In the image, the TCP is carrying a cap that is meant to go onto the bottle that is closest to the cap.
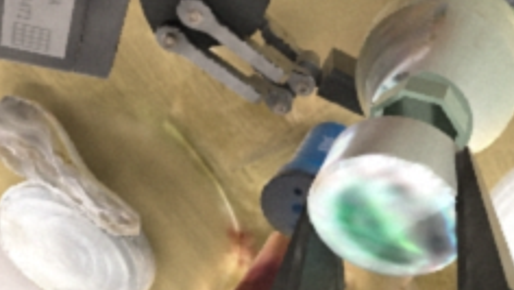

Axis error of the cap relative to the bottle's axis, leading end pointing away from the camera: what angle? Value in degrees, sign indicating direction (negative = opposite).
-9
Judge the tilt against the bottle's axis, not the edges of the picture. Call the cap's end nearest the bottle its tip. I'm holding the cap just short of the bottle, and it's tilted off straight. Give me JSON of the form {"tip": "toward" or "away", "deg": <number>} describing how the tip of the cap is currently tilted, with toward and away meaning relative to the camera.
{"tip": "toward", "deg": 9}
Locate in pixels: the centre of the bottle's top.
(413, 139)
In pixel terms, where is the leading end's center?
(399, 177)
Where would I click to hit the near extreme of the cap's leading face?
(422, 118)
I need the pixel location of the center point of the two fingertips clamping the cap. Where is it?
(392, 169)
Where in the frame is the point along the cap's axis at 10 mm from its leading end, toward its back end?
(391, 209)
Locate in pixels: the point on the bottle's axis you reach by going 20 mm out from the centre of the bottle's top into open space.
(398, 179)
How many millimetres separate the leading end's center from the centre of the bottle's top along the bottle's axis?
19 mm
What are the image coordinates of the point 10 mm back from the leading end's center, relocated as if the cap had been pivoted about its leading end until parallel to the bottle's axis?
(390, 203)
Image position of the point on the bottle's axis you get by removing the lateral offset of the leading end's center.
(399, 178)
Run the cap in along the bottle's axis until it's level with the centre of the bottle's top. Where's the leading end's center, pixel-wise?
(414, 138)
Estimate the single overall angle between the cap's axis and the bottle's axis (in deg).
9 degrees
